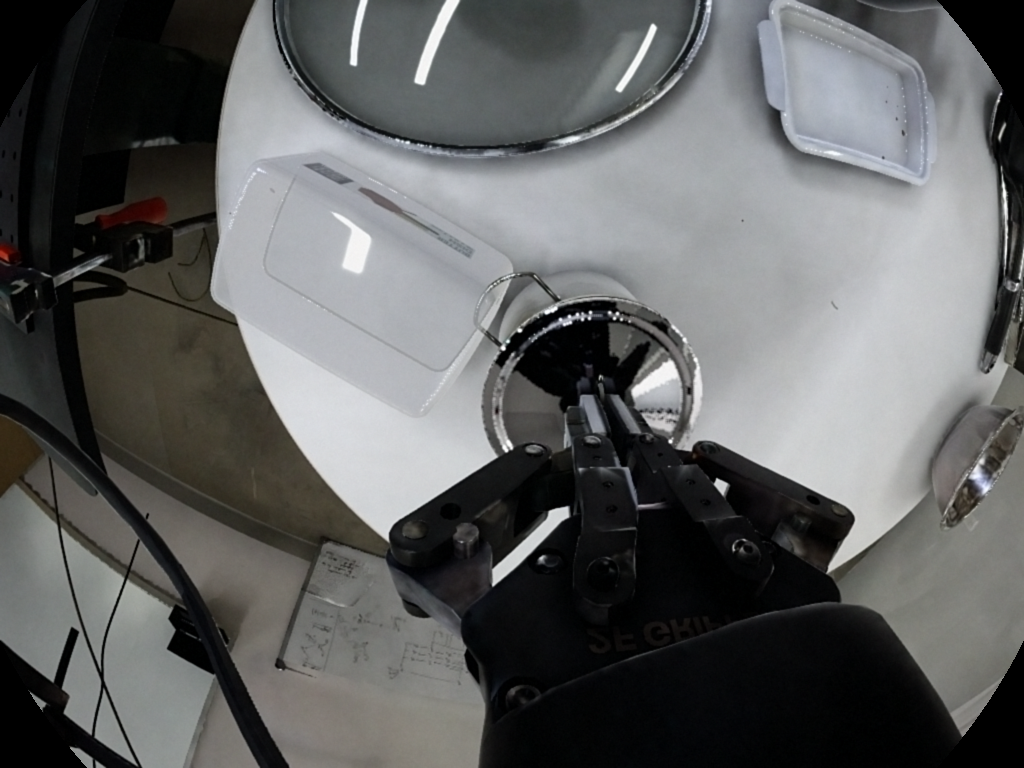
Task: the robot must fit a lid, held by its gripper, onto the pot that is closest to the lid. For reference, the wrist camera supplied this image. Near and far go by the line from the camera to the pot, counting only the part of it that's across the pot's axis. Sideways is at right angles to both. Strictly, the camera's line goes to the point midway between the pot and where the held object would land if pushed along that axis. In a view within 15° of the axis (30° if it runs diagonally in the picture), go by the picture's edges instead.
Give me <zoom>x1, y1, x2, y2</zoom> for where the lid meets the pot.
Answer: <zoom>430, 250, 780, 600</zoom>
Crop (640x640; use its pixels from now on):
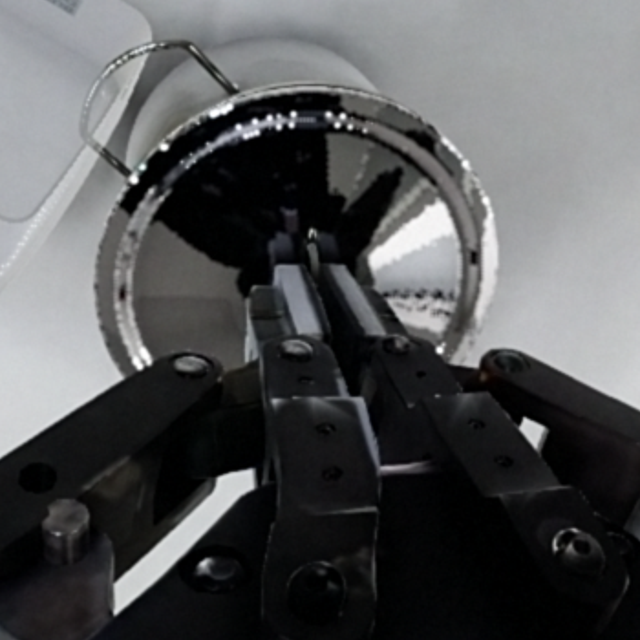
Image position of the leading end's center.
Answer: (302, 290)
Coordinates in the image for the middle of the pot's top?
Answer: (298, 275)
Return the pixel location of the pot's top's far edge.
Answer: (340, 412)
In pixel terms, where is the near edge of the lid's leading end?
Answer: (236, 98)
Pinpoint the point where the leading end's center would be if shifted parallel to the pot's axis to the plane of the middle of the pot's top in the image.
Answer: (298, 277)
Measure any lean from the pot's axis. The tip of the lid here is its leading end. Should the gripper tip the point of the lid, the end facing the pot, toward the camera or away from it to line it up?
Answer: Toward the camera
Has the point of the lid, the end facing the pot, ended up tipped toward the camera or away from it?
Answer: Away from it
